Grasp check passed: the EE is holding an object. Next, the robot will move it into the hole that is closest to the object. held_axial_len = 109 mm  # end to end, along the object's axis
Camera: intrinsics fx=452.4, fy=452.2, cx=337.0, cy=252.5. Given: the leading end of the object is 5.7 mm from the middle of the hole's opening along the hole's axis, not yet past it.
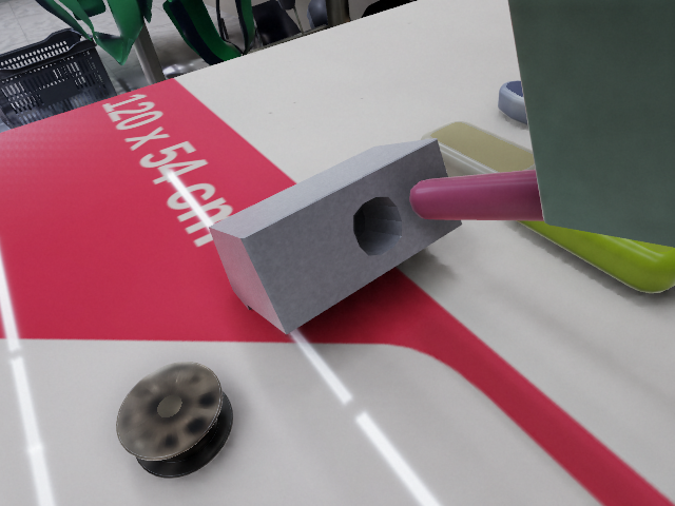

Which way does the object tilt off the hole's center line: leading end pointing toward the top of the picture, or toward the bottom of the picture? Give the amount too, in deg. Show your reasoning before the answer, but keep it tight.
Leading end at [416, 199]
30 mm back along its center line: [512, 195]
If it were straight, that would be at [504, 203]
The difference has a component of 9.1 px toward the top of the picture
At about 4.75 px/mm, that's 9.1 / 4.75 = 1.9 mm
Its rear end leans asin(1.9 / 30) = 4° that way, so its leading end points toward the bottom of the picture
Final answer: down, 4°

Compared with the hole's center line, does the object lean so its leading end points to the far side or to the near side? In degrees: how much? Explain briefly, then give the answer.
If it were straight, the object would be seen about 38° from end-on
It's seen about 43° from end-on
Its rear end leans 43 - 38 = 5° to the far side, so its leading end points to the near side
Final answer: near side, 5°

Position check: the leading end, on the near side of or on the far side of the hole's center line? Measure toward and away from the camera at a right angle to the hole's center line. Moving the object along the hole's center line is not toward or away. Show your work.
Leading end at [416, 199], hole at [378, 226]
Gap along the axis ≈ 5.7 mm
Pushed straight in, it lands at [403, 199]
Its miss has a component of 21.8 px to the far side
Scale that way ≈ 2.96 px/mm
Offset = 21.8 / 2.96 = 7.4 mm
Final answer: far side
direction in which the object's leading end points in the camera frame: [-0.54, -0.07, 0.84]
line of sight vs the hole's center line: 34°
